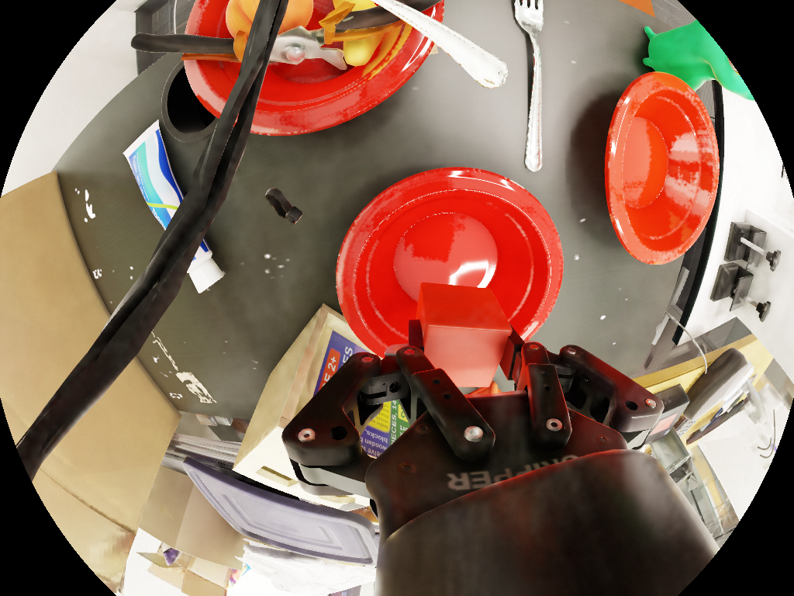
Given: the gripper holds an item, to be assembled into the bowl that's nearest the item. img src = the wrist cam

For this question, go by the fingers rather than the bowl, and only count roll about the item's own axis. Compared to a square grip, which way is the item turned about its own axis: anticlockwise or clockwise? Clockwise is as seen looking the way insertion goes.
clockwise
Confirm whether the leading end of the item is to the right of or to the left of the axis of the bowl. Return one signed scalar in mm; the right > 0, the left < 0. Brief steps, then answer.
Leading end at (450, 314), bowl at (456, 293)
Gap along the axis ≈ 20.3 mm
Pushed straight in, it lands at (446, 297)
Its miss has a component of 11.0 px to the left
Scale that way ≈ 1.36 px/mm
Offset = 11.0 / 1.36 = 8.1 mm
Answer: -8.1
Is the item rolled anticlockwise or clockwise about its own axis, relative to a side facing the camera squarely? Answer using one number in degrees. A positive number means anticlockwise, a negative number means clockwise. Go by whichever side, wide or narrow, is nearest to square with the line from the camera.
-23
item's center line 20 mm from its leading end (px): (455, 332)
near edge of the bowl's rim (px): (427, 196)
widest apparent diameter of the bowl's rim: 196 px
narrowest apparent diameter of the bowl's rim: 170 px
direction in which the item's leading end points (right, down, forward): [0.01, -0.51, 0.86]
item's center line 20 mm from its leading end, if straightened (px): (455, 332)
